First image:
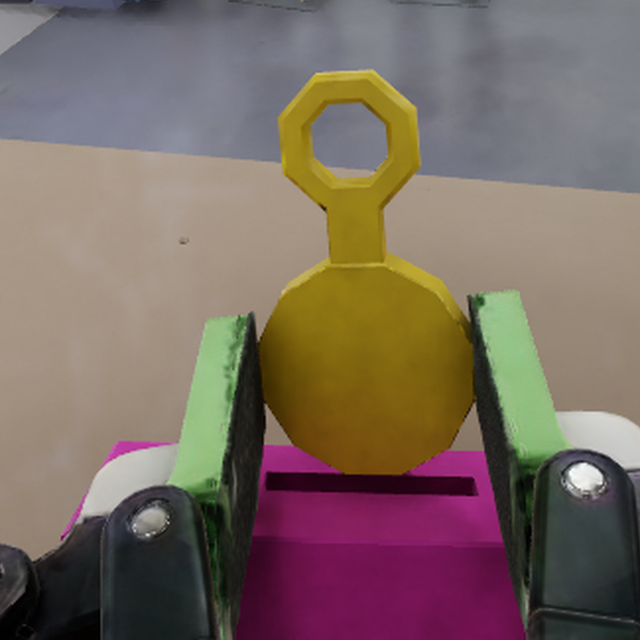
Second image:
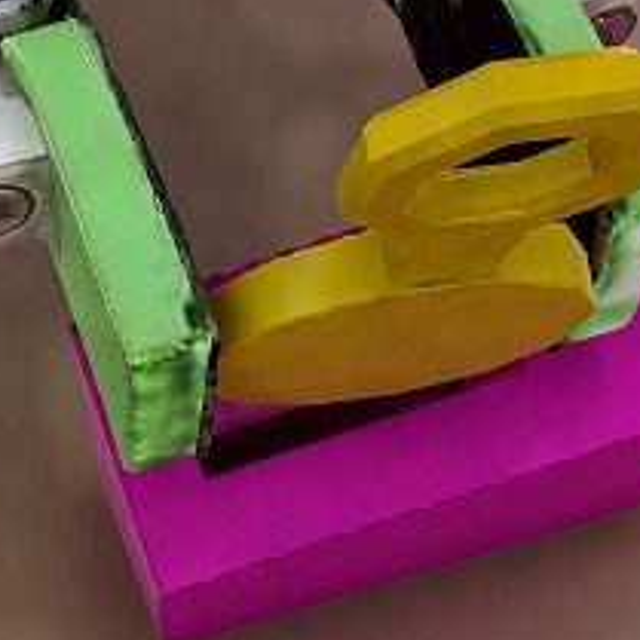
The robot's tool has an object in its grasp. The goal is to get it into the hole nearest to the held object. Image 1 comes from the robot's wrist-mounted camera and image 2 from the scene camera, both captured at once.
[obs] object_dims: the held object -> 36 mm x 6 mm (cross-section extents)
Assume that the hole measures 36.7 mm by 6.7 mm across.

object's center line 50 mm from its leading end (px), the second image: (487, 187)
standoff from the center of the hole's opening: 4.1 mm
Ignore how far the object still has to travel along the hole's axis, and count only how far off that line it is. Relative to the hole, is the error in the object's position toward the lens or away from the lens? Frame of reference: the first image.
Toward the lens
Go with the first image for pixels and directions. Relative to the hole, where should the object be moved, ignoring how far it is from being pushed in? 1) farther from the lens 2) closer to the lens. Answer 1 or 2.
1
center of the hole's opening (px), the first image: (370, 483)
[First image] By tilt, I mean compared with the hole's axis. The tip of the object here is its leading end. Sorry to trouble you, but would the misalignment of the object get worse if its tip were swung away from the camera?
Yes
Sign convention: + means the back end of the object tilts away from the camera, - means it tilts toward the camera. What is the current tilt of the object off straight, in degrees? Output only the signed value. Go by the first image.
-6
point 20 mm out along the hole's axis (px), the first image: (374, 366)
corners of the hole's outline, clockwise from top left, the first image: (265, 471), (473, 477), (479, 496), (261, 490)
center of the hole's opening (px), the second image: (355, 396)
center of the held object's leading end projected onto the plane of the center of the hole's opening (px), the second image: (342, 378)
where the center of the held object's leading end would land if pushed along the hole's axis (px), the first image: (374, 490)
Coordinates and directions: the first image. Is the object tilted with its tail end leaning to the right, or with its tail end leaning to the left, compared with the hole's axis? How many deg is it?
left, 7°
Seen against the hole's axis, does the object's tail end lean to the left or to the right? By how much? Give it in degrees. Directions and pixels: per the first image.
left, 7°
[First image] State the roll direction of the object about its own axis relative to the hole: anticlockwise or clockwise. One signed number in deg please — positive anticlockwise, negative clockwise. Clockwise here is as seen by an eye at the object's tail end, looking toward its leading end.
-11
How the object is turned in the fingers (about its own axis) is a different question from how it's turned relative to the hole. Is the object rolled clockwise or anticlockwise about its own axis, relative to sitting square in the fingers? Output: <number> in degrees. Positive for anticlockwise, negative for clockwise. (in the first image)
-10
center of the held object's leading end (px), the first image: (375, 465)
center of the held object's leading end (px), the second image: (347, 373)
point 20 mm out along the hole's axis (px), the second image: (383, 369)
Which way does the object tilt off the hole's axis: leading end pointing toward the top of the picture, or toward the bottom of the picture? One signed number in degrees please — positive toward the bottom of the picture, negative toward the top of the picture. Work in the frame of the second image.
8
